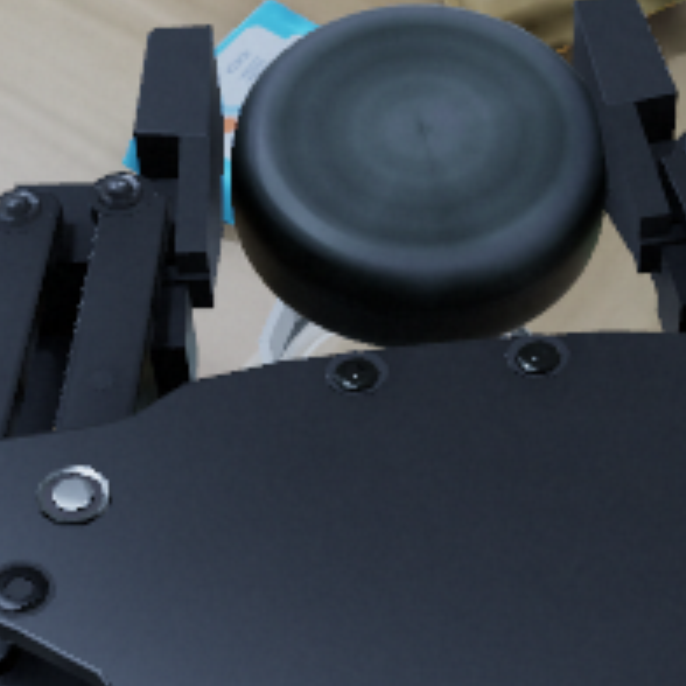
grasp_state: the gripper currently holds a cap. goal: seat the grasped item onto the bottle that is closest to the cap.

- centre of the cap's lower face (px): [418, 197]
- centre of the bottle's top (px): [383, 344]
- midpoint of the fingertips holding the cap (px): [397, 79]
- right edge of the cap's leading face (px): [601, 185]
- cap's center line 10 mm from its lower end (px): [421, 144]
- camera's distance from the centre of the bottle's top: 23.7 cm
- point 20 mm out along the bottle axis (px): [376, 274]
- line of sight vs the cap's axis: 35°
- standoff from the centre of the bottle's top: 5.50 cm
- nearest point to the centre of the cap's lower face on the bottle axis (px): [360, 120]
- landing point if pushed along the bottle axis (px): [431, 411]
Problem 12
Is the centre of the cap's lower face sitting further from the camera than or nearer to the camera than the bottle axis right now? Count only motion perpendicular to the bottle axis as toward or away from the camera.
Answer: nearer
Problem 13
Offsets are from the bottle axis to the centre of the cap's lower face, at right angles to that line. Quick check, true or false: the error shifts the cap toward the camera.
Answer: True
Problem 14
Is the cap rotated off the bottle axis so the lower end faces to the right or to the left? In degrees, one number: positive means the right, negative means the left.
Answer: -4
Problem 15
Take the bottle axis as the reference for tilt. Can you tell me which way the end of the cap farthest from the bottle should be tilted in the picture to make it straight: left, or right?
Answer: Left
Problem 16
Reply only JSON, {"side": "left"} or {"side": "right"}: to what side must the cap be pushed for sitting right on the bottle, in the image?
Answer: {"side": "left"}
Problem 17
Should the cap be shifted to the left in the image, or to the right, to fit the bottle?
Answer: It should be shifted to the left.
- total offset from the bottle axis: 1.32 cm
